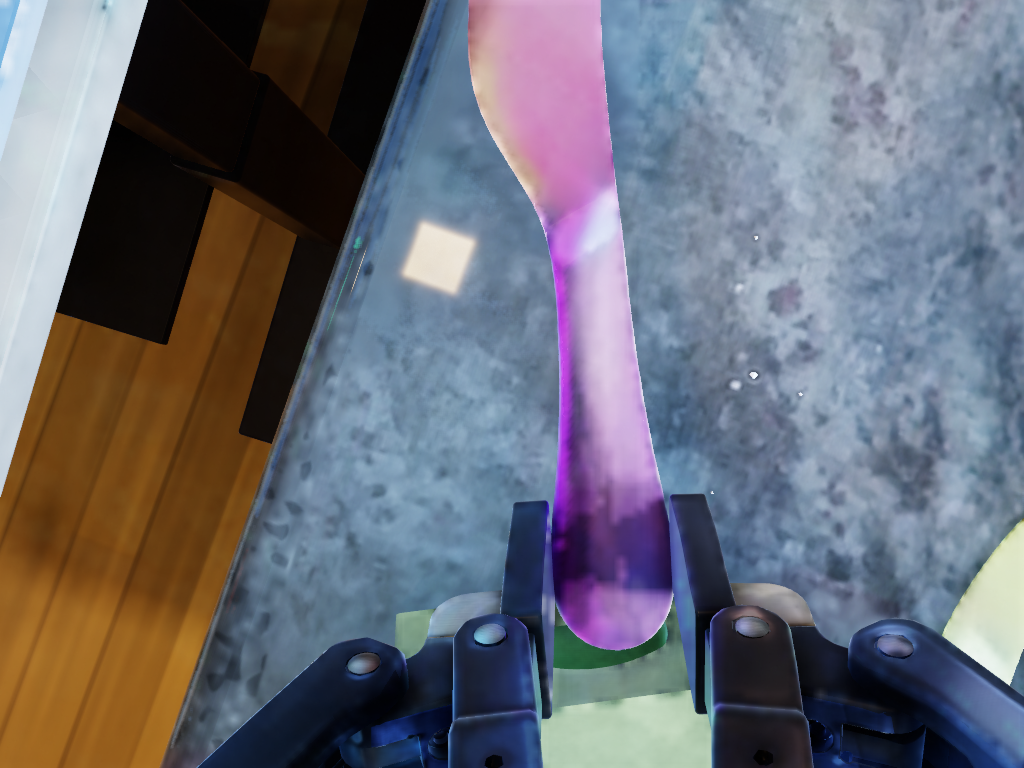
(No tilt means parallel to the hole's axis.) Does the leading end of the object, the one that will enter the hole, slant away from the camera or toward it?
toward

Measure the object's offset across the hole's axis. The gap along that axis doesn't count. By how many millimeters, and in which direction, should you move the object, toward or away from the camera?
5.1 mm away from the camera

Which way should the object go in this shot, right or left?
It should go left.

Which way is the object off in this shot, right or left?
It's off to the right.
